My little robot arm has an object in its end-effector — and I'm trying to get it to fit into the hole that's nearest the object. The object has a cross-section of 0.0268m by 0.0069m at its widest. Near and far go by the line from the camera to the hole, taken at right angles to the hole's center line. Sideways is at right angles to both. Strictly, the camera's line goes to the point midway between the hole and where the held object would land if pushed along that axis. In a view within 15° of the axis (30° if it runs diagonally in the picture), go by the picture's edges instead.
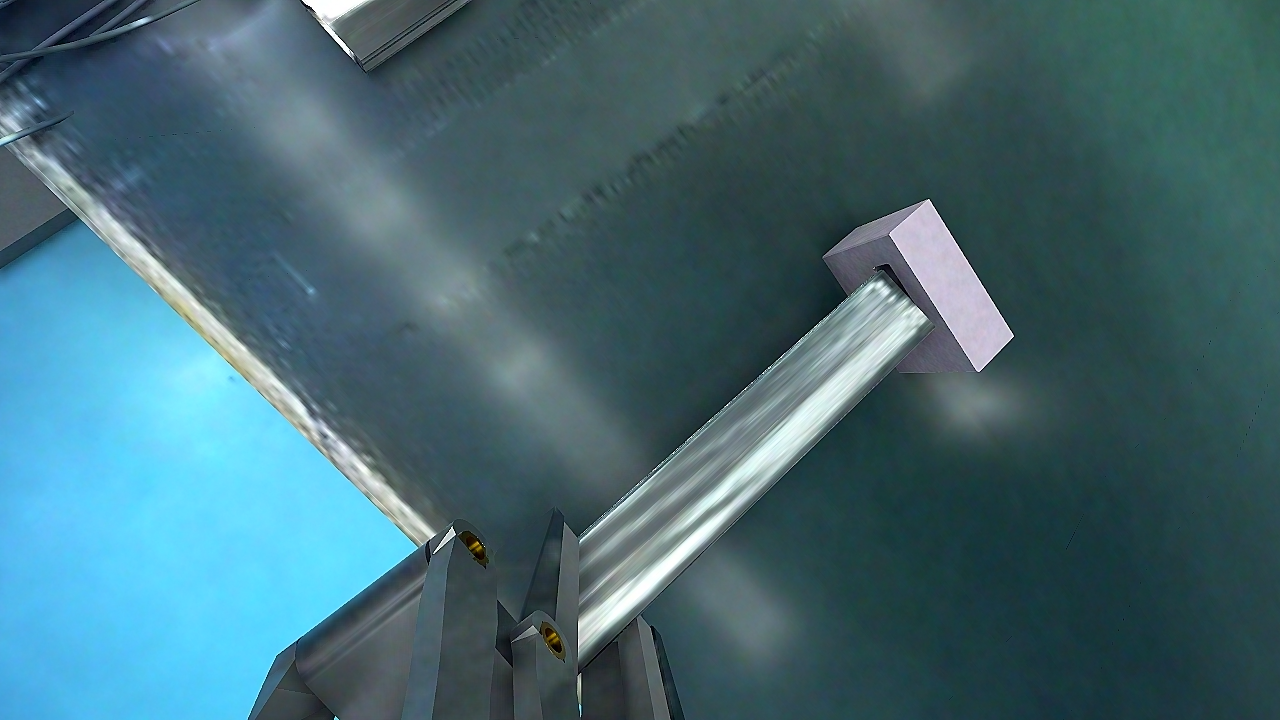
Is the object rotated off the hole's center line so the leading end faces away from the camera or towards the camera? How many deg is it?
away, 1 degree
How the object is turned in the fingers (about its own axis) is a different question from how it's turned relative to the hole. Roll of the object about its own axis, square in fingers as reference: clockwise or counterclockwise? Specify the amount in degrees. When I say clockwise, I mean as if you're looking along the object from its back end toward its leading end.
counterclockwise, 13 degrees
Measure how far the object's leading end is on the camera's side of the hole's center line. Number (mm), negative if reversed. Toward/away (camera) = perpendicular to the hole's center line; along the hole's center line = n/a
3.3
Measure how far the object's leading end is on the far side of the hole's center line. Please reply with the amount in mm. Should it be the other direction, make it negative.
-3.3
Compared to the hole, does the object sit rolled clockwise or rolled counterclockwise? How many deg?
counterclockwise, 14 degrees
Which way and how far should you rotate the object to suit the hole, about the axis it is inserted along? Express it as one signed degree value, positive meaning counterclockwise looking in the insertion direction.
-14°
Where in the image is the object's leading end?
(903, 301)
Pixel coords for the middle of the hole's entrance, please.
(901, 297)
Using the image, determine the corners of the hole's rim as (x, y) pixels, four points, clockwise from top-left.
(872, 267), (888, 263), (930, 328), (912, 330)
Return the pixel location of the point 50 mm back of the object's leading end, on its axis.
(806, 391)
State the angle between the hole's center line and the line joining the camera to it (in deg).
53 degrees
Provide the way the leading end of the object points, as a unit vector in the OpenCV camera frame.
[0.75, -0.61, 0.25]
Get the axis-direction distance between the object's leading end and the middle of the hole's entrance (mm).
3.1 mm
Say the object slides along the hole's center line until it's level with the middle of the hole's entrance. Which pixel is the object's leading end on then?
(908, 296)
